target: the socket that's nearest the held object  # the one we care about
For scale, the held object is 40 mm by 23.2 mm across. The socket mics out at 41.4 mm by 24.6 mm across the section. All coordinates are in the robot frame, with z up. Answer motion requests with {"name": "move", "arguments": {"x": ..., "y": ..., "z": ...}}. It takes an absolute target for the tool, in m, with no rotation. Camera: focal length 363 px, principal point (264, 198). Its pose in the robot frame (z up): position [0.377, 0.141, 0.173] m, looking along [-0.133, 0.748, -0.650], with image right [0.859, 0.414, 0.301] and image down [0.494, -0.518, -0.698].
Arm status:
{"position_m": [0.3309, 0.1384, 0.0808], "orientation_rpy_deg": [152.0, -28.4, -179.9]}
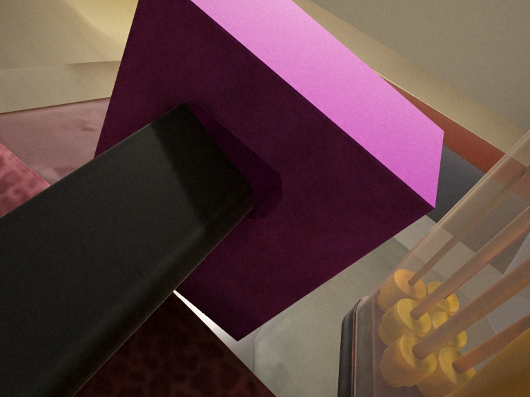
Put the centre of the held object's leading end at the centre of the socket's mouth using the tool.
{"name": "move", "arguments": {"x": 0.3367, "y": 0.1423, "z": 0.0803}}
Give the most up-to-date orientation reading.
[152.0, -28.4, -179.9]
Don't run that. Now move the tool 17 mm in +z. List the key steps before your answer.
Now at [0.3309, 0.1384, 0.0808]
Move by [0.0000, 0.0000, 0.0170]
x: 0.3309 + 0.0000 = 0.3309
y: 0.1384 + 0.0000 = 0.1384
z: 0.0808 + 0.0170 = 0.0978
Answer: {"name": "move", "arguments": {"x": 0.3309, "y": 0.1384, "z": 0.0978}}
